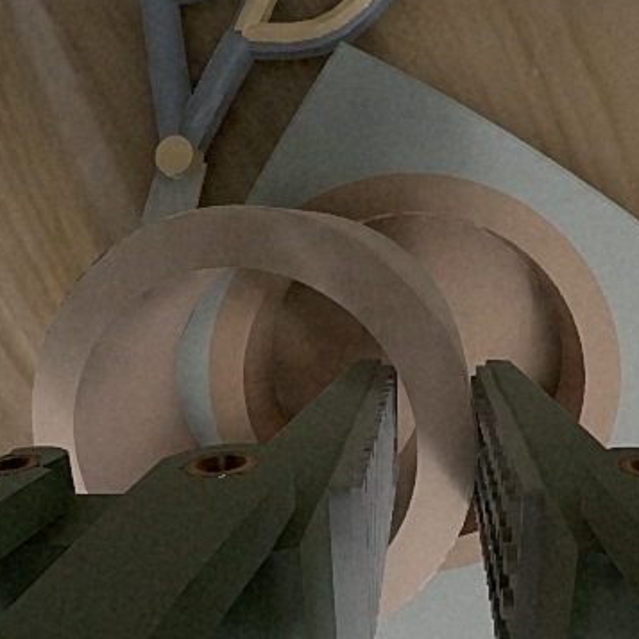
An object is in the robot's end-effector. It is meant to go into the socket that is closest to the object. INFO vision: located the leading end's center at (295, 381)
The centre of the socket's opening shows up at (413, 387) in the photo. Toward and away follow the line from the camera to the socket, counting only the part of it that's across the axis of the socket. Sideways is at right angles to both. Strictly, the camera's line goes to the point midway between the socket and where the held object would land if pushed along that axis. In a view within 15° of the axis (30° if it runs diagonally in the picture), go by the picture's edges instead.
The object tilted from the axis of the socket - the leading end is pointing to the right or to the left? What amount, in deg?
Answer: 1 degree right
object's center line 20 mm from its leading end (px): (275, 404)
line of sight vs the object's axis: 18 degrees
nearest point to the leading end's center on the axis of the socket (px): (412, 389)
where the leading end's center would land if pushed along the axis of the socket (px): (297, 379)
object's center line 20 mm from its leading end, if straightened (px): (276, 404)
